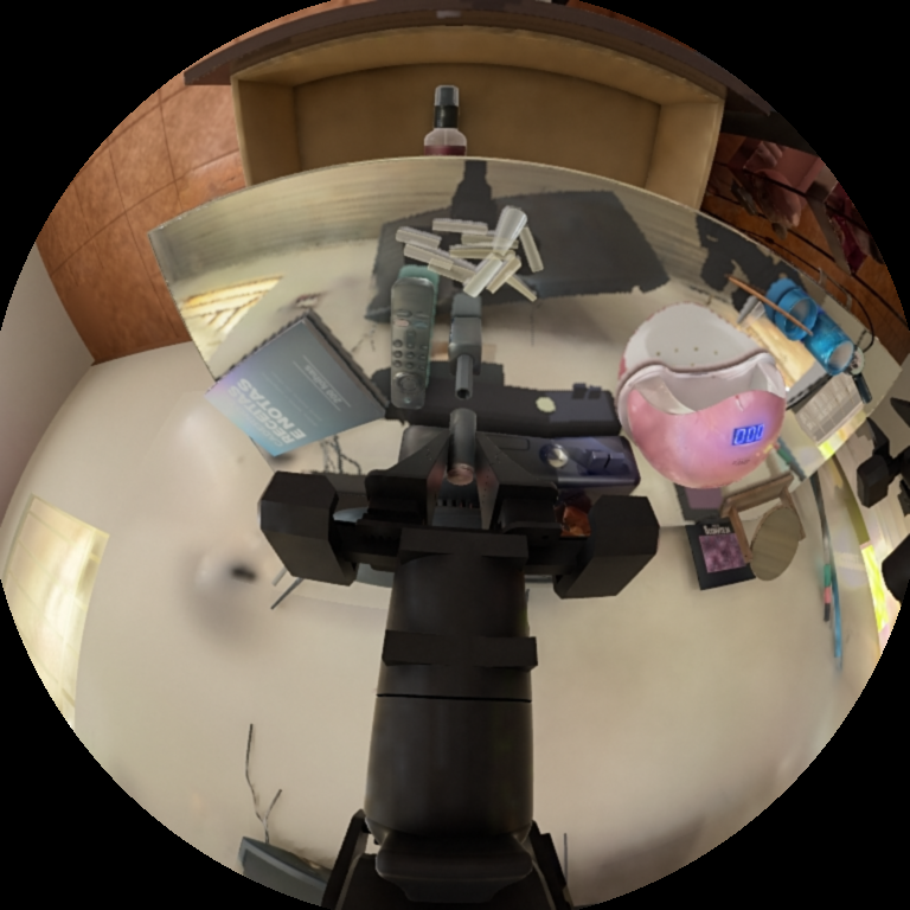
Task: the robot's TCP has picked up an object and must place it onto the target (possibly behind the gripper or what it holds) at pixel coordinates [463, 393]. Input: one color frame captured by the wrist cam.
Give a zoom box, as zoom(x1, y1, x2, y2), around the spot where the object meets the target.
zoom(400, 360, 530, 490)
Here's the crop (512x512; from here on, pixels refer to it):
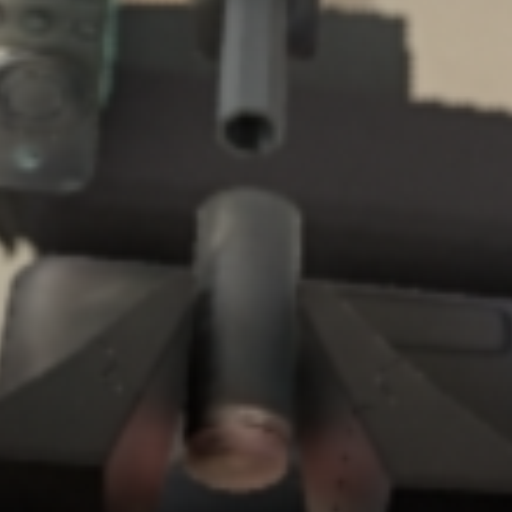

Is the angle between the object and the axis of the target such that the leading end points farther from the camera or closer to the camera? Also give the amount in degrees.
7 degrees closer

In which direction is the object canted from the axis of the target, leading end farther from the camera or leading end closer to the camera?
closer

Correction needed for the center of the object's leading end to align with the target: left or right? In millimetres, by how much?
0.5 mm left

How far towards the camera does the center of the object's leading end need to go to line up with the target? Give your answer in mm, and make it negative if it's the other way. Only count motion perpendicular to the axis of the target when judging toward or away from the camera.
-1.7

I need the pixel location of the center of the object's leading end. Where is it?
(249, 218)

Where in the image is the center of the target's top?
(250, 132)

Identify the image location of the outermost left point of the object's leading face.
(198, 216)

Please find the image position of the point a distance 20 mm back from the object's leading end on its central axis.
(243, 318)

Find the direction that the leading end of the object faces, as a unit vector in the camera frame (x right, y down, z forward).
[0.06, -0.87, 0.49]

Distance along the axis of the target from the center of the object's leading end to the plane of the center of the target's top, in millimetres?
23.1 mm

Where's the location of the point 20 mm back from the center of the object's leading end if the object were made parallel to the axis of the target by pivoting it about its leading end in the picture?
(245, 310)

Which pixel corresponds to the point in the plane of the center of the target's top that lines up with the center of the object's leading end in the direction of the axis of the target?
(253, 126)
